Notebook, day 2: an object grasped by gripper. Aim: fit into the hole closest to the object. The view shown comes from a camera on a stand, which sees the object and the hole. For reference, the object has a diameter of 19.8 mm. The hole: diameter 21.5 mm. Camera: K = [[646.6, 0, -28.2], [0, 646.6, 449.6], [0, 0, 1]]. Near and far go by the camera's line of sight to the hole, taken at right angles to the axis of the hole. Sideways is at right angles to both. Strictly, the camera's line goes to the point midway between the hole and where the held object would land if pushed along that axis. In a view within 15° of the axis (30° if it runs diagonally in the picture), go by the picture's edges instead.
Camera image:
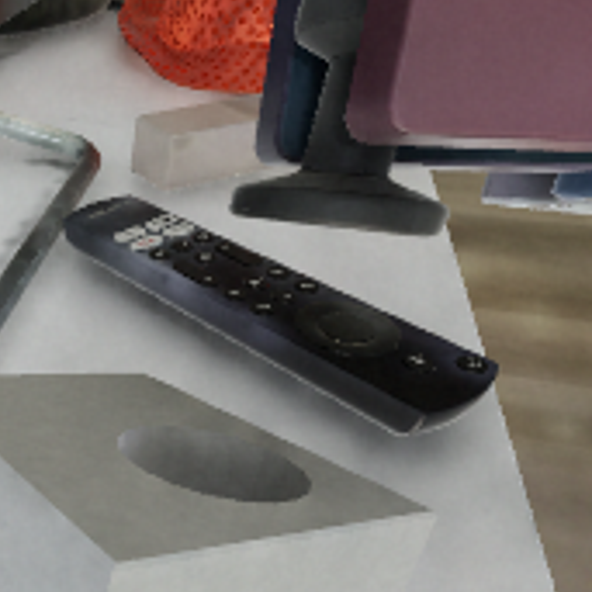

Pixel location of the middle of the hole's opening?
[210, 459]
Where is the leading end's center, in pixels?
[327, 227]
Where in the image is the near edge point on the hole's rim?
[197, 492]
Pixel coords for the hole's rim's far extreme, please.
[220, 433]
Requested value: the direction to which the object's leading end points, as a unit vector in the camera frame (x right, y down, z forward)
[-0.11, 0.92, 0.37]
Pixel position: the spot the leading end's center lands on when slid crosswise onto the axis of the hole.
[277, 221]
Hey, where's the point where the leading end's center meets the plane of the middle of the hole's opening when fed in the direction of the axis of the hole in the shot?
[255, 457]
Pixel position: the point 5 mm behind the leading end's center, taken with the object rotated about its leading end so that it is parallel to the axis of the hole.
[343, 175]
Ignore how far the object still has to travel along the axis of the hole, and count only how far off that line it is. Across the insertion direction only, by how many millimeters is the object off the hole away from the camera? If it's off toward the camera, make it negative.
+5 mm
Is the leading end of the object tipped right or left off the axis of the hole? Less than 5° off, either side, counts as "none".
none
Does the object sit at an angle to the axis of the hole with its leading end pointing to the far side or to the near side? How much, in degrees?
0°
